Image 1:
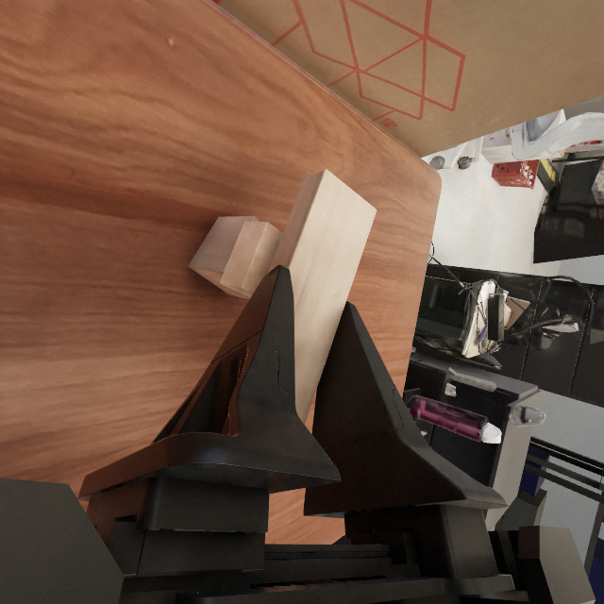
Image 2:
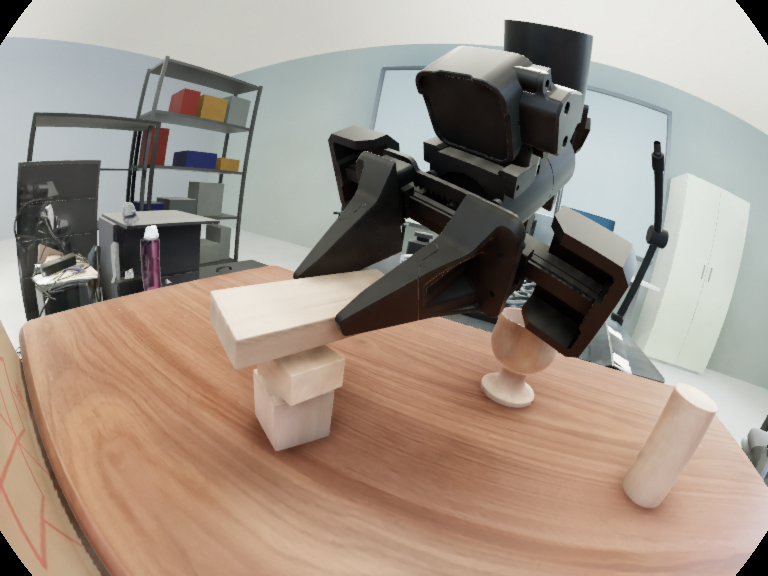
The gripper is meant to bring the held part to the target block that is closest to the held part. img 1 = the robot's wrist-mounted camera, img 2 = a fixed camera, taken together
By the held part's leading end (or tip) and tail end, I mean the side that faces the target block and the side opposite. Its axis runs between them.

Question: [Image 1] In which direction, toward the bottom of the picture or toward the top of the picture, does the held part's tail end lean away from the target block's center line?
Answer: Up
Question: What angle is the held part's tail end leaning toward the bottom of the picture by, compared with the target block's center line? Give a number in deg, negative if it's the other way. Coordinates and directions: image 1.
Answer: -6
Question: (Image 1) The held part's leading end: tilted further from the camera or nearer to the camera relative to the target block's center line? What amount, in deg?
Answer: Further, 13°
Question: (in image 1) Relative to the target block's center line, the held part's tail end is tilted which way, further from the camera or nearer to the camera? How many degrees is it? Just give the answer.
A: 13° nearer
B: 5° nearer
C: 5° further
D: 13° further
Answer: A
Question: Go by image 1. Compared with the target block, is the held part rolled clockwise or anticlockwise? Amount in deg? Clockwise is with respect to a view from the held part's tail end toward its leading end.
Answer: Clockwise, 1°
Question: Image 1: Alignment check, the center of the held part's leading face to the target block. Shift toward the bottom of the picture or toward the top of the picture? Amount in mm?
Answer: Up, 9.8 mm
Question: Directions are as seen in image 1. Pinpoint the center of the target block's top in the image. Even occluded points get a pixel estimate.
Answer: (279, 269)
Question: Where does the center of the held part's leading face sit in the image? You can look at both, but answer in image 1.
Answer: (293, 297)
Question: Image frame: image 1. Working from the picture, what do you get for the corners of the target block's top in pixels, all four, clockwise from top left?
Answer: (268, 220), (312, 253), (289, 313), (240, 288)
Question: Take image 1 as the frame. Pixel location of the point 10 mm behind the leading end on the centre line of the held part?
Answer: (308, 297)
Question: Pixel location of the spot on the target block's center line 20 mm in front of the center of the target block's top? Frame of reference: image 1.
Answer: (315, 275)
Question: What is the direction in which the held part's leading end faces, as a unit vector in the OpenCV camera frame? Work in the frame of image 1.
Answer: [-0.57, -0.05, 0.82]
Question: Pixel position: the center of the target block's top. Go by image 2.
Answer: (300, 350)
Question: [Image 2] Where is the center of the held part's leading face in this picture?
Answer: (317, 321)
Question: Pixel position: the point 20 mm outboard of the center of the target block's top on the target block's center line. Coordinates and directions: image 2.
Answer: (303, 307)
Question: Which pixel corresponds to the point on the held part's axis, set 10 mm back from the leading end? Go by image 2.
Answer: (322, 303)
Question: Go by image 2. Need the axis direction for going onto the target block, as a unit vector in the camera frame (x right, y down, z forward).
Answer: [-0.17, 0.95, 0.27]
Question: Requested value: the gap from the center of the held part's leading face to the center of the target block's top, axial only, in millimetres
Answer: 11.4 mm
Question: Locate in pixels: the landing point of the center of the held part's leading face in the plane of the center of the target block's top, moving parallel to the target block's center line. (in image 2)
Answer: (315, 344)
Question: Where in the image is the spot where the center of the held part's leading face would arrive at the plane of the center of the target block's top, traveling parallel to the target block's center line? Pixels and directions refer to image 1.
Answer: (274, 292)
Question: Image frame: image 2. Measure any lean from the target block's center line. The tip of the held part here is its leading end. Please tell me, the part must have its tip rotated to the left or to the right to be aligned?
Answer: To the right.
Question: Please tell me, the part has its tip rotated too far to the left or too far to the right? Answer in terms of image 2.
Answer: Too far to the left.
